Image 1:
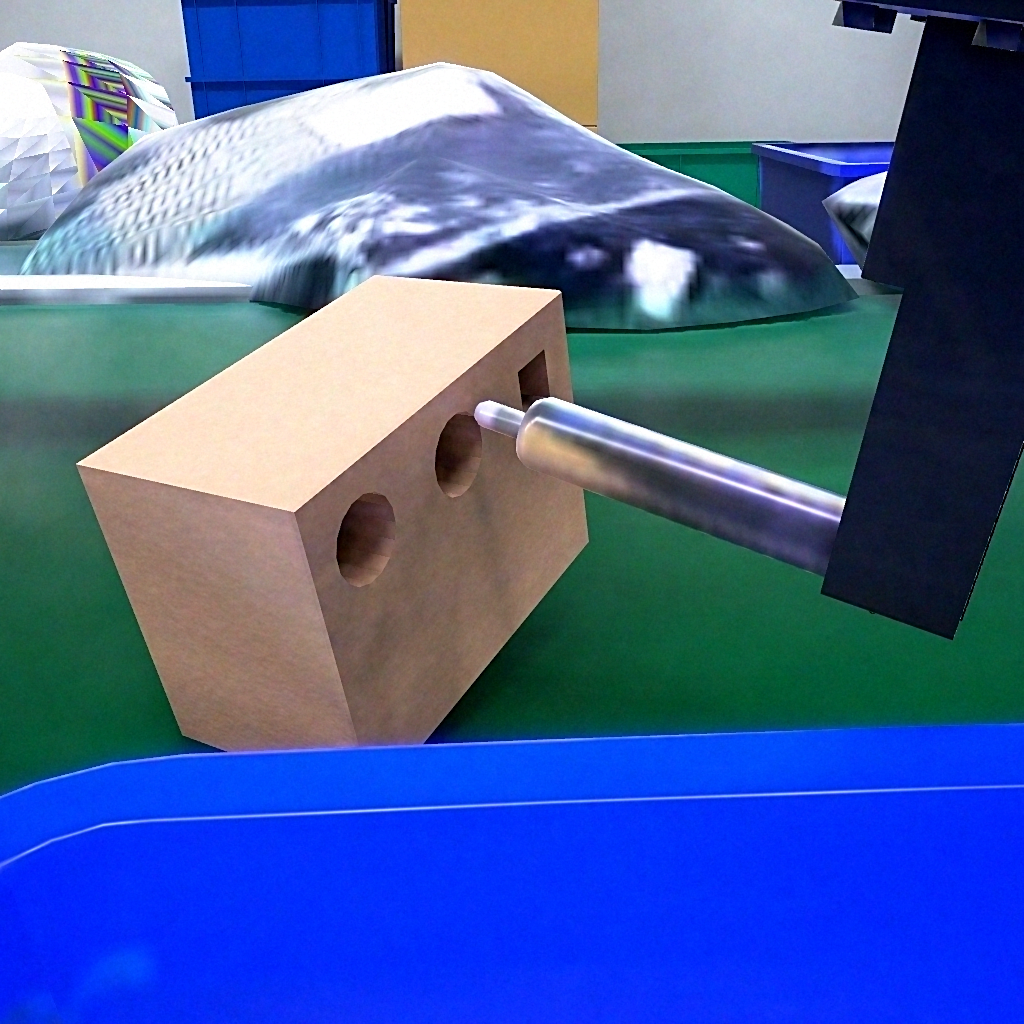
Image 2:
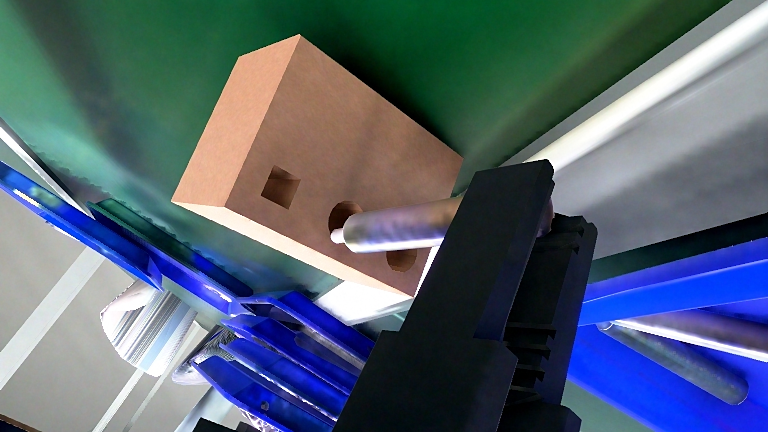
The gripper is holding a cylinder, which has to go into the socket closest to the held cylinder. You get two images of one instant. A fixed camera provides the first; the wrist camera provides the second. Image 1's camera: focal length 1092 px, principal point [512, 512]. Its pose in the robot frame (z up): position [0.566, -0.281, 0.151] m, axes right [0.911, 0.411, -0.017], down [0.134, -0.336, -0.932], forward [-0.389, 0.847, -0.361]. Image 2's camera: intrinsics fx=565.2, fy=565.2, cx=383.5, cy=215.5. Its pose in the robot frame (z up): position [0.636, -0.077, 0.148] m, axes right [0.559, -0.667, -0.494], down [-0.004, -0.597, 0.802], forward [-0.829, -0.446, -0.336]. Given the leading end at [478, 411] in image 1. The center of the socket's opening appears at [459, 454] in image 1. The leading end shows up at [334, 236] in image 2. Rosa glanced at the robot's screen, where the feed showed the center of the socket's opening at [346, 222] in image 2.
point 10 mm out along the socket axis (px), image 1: [517, 464]
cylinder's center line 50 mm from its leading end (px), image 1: [806, 526]
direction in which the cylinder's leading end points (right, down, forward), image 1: [-0.86, -0.34, 0.38]
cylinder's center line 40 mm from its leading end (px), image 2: [444, 222]
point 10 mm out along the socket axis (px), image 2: [367, 225]
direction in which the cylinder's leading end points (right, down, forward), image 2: [-0.69, 0.11, 0.71]
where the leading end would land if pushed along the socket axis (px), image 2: [329, 235]
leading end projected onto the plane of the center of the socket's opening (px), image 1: [466, 409]
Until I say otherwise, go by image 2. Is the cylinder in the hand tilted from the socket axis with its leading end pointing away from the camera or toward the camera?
toward
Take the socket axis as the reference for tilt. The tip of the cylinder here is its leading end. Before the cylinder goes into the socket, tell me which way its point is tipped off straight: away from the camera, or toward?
Toward
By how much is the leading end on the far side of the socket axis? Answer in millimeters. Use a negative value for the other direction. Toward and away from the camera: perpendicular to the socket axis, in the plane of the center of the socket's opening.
-5.2
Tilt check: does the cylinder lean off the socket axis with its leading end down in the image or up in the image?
down
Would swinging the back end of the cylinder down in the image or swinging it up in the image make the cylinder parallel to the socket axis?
down
